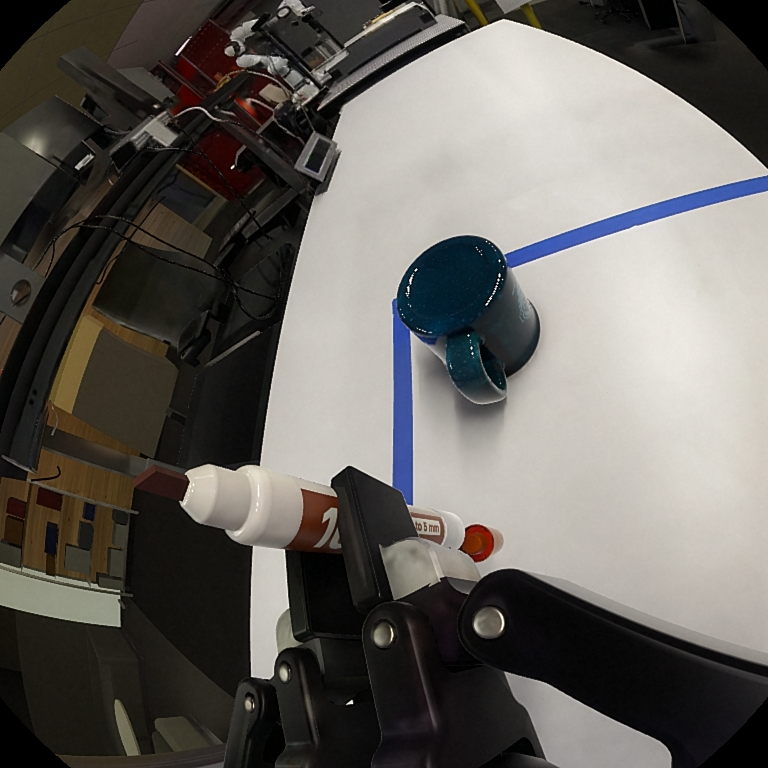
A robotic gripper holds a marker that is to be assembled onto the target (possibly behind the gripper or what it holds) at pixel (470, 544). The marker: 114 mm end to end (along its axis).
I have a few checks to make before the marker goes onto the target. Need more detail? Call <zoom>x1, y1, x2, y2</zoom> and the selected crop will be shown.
<zoom>400, 500, 500, 600</zoom>
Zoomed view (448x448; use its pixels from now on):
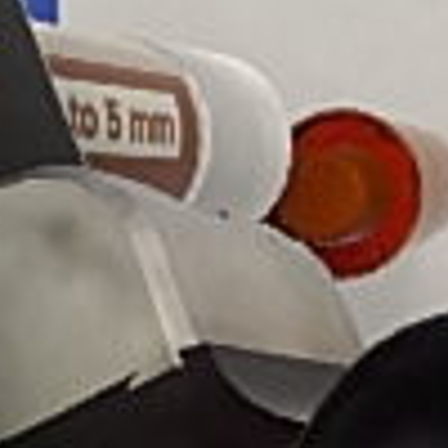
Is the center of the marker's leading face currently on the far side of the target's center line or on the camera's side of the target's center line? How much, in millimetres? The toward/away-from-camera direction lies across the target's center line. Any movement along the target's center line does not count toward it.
Far side, 2 mm
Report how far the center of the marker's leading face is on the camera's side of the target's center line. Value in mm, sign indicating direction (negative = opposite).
-2
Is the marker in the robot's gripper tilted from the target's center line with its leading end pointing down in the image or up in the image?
Down
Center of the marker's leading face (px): (201, 149)
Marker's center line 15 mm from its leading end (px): (119, 143)
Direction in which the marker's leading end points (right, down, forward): [0.60, 0.39, 0.70]
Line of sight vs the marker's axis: 27.0°
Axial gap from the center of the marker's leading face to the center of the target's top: 23 mm
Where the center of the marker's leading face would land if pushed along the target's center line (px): (301, 146)
